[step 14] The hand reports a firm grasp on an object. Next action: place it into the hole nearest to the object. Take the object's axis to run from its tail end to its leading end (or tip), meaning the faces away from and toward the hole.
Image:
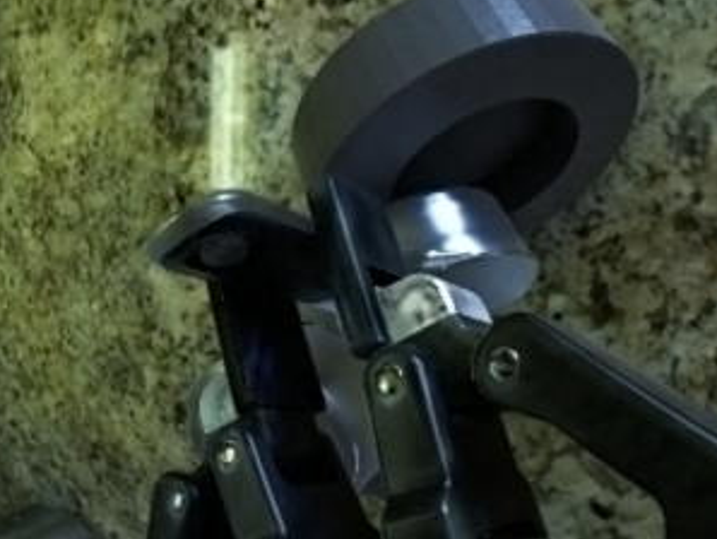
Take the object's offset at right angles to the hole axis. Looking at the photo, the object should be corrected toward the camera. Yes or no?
Yes

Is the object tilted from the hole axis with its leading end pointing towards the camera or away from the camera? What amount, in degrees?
Towards, 3°

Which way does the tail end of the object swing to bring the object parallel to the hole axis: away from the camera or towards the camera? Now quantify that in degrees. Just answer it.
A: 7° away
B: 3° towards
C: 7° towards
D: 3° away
B
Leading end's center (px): (414, 235)
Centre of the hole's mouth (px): (488, 173)
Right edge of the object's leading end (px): (494, 198)
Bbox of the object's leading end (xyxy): [330, 182, 495, 279]
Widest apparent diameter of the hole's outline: 209 px
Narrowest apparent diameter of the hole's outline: 106 px
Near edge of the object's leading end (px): (390, 199)
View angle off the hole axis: 59°
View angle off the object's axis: 65°
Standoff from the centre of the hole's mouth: 4.8 mm
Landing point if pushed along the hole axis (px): (409, 223)
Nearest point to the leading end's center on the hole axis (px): (495, 185)
